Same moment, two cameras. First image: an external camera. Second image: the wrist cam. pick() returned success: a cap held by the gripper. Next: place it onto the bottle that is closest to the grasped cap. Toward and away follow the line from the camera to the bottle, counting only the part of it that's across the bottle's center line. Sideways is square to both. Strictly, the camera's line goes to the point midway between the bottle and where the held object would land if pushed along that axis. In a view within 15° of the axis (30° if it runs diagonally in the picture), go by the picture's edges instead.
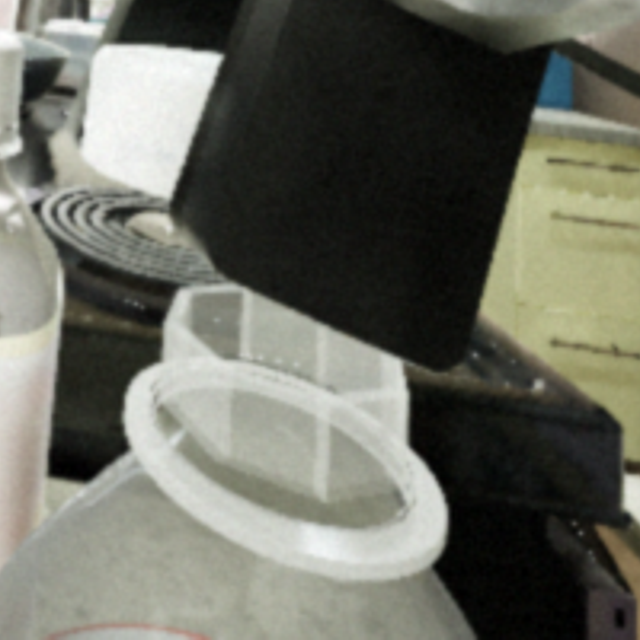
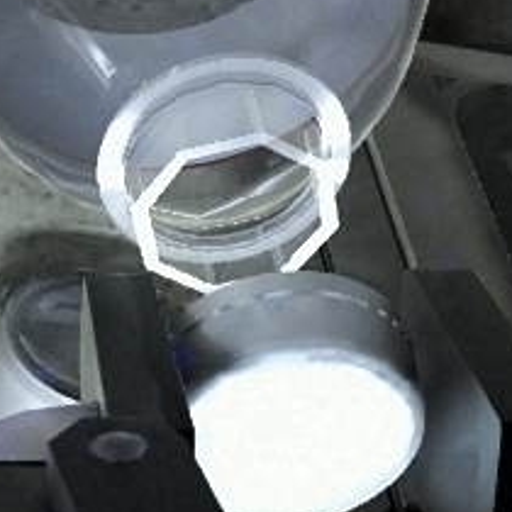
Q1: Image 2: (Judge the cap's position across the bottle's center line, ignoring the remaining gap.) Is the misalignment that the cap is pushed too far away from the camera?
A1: Yes
